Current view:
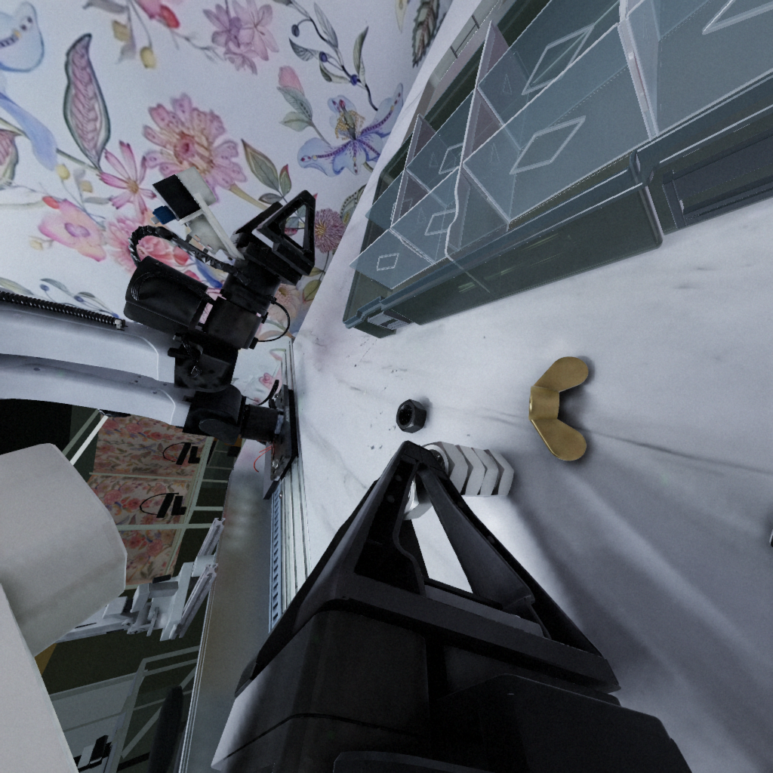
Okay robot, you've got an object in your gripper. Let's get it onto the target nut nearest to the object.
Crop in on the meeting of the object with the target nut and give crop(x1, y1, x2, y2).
crop(340, 410, 500, 570)
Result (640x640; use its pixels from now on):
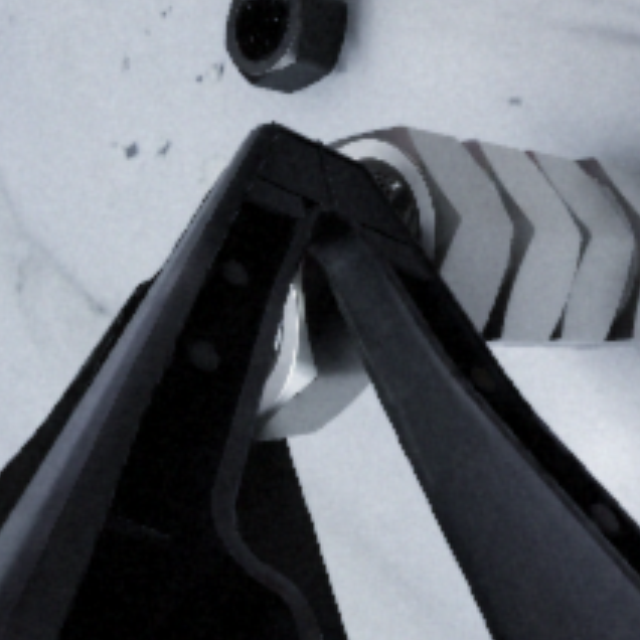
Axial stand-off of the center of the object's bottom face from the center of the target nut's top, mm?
1.9 mm
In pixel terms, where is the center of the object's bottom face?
[310, 306]
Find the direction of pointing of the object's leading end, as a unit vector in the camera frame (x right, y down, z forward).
[0.80, 0.18, 0.57]
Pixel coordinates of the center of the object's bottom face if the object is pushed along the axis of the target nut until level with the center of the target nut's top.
[321, 307]
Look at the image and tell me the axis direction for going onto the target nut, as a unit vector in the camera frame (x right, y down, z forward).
[0.79, 0.27, 0.55]
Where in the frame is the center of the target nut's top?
[360, 230]
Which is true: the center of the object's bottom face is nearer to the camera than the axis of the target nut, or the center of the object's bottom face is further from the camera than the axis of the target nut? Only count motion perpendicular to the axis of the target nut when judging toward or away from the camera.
further
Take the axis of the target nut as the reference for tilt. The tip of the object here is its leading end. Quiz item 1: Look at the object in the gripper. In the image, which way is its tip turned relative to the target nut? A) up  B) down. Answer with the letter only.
A
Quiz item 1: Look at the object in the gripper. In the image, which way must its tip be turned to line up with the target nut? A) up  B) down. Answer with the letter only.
B
